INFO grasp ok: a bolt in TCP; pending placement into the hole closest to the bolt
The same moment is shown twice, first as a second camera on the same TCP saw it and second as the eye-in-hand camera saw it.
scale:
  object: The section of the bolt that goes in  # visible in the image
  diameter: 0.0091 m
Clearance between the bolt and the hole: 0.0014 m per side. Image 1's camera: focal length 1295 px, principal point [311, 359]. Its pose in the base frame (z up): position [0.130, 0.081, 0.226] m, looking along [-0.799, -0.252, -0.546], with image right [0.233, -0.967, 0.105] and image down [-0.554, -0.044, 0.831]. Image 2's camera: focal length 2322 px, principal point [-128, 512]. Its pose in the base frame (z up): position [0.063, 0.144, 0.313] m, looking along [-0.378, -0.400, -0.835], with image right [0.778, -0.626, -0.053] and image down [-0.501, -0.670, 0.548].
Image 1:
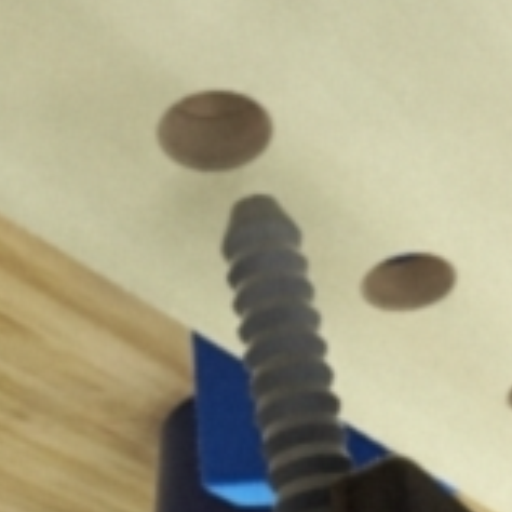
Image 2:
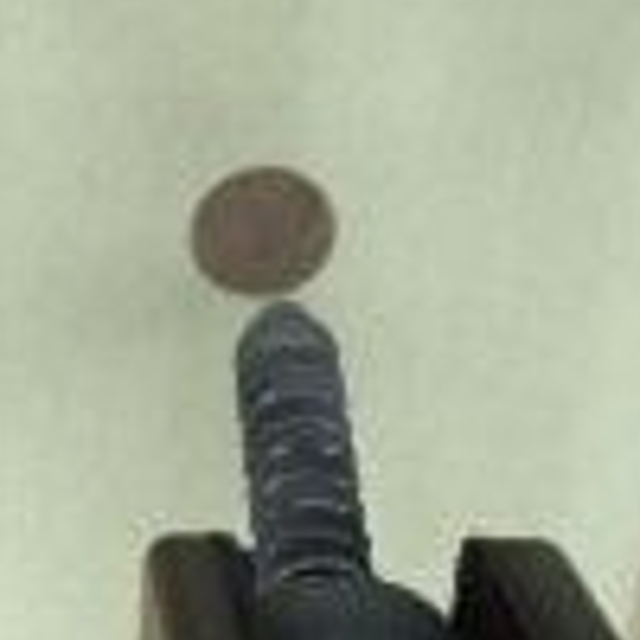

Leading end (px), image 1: [254, 208]
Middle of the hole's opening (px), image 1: [215, 132]
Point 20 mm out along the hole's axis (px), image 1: [227, 272]
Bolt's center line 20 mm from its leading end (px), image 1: [288, 366]
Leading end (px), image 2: [281, 326]
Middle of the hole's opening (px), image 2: [262, 233]
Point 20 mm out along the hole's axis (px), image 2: [284, 341]
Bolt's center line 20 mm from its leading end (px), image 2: [301, 475]
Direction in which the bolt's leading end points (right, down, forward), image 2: [0.05, -0.67, 0.74]
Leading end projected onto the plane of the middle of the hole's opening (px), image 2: [272, 276]
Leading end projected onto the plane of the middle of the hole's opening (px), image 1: [248, 146]
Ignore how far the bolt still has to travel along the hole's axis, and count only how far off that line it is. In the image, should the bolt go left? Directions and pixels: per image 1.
Yes
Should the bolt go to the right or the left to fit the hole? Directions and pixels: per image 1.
It should go to the left.
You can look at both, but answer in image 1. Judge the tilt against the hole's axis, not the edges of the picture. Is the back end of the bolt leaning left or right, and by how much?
Right, 5°
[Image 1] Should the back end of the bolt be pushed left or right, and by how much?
Left, 5°
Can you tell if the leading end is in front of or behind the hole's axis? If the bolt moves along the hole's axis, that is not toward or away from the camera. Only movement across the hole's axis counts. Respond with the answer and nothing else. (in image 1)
Behind
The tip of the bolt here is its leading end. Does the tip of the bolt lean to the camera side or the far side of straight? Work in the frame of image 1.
It leans to the camera side, by 7°.
